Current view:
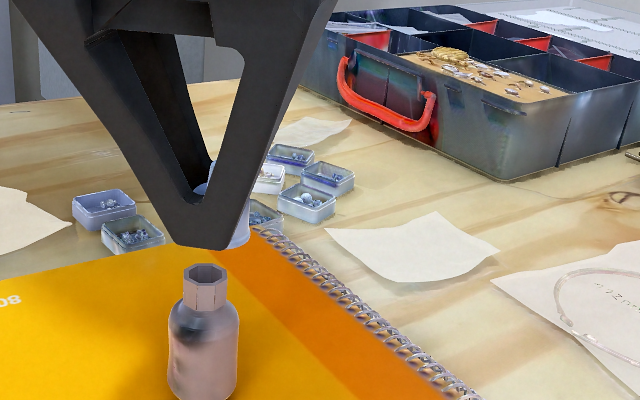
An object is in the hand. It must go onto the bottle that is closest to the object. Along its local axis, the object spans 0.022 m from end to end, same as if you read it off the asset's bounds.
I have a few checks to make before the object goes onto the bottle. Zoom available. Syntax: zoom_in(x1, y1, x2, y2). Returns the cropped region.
zoom_in(150, 200, 280, 330)
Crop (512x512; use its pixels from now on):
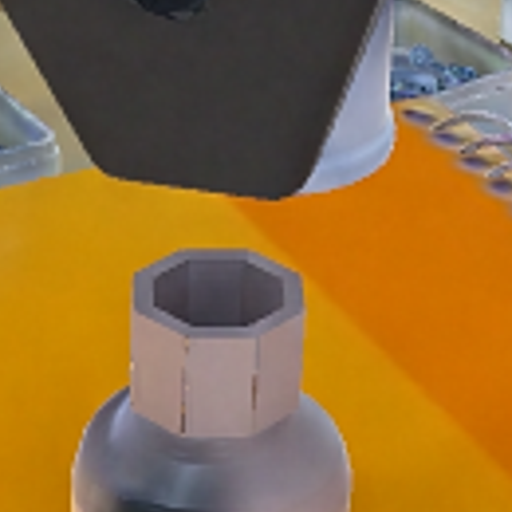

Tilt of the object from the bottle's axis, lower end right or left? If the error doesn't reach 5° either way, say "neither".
neither

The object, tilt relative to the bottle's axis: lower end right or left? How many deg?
0.0°

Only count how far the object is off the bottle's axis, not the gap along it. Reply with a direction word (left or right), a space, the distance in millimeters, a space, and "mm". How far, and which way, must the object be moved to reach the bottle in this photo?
left 3.1 mm

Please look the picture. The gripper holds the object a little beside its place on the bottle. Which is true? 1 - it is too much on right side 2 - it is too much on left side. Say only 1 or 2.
1
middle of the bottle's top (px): [219, 292]
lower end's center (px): [271, 139]
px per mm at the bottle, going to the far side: 7.3
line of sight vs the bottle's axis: 58.7°
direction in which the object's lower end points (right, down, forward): [-0.10, 0.90, 0.43]
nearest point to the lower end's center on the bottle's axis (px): [226, 143]
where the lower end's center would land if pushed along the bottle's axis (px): [263, 288]
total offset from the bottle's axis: 3.2 mm
